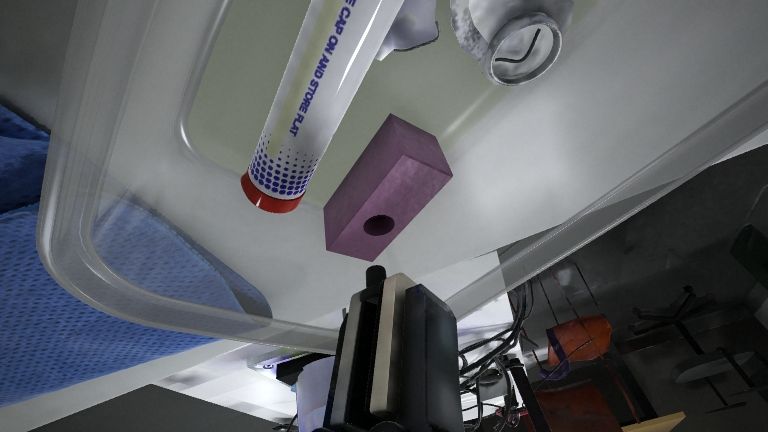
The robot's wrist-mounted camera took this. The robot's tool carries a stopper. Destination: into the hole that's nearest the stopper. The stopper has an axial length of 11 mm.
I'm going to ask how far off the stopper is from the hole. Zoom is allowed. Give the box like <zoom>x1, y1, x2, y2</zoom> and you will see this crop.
<zoom>280, 150, 450, 320</zoom>
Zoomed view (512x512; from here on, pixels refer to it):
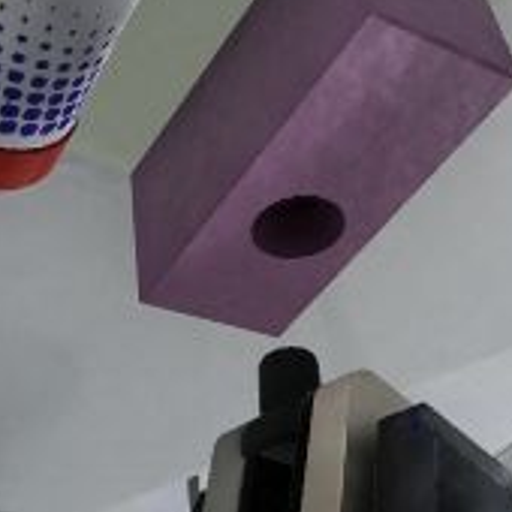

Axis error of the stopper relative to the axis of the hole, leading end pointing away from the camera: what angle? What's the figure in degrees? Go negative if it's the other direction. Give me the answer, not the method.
-4

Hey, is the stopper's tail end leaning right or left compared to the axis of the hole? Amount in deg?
4° left

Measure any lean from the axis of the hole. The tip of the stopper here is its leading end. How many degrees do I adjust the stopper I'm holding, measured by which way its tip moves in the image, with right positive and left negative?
-4°

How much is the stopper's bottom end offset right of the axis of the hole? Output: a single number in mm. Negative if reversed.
-3.8

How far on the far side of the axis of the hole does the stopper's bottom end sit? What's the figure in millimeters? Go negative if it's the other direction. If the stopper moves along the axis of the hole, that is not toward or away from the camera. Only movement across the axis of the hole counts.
-3.7

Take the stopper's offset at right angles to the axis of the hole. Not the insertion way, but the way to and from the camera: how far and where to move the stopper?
3.7 mm farther from the camera

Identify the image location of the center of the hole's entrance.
[298, 228]

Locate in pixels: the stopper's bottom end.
[287, 358]

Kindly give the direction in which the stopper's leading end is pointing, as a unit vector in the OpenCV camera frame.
[-0.10, -0.78, 0.61]

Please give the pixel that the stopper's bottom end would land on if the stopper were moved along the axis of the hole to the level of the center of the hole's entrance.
[261, 213]
